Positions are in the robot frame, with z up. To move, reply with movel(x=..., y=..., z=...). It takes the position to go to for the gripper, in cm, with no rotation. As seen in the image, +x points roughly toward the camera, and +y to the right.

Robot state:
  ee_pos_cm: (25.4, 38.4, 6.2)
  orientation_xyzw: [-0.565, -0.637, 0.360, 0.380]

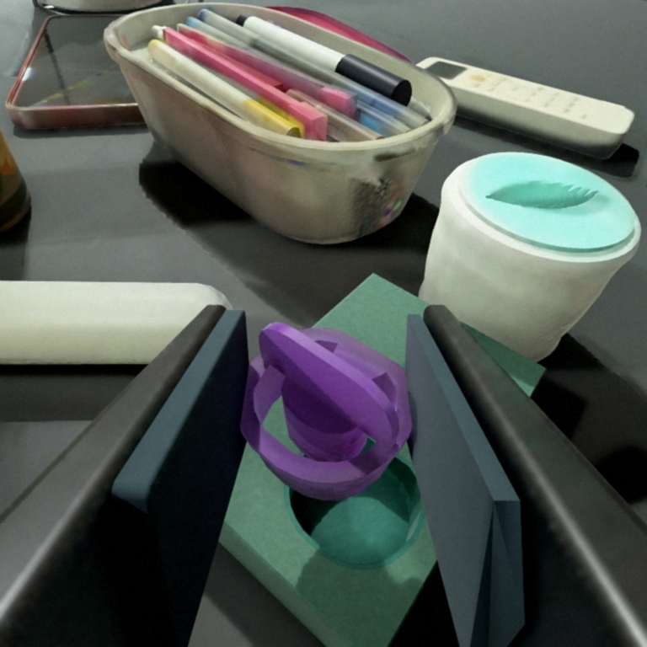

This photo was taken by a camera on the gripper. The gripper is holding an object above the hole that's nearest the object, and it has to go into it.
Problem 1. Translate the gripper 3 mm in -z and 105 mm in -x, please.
movel(x=14.9, y=38.4, z=5.9)
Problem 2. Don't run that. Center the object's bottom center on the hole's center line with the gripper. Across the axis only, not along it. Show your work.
Now at (25.4, 38.4, 6.2)
Move by (0.0, 0.9, 0.0)
x: 25.4 + 0.0 = 25.4
y: 38.4 + 0.9 = 39.3
z: 6.2 + 0.0 = 6.2
So: movel(x=25.4, y=39.3, z=6.2)
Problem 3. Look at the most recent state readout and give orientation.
[-0.565, -0.637, 0.360, 0.380]
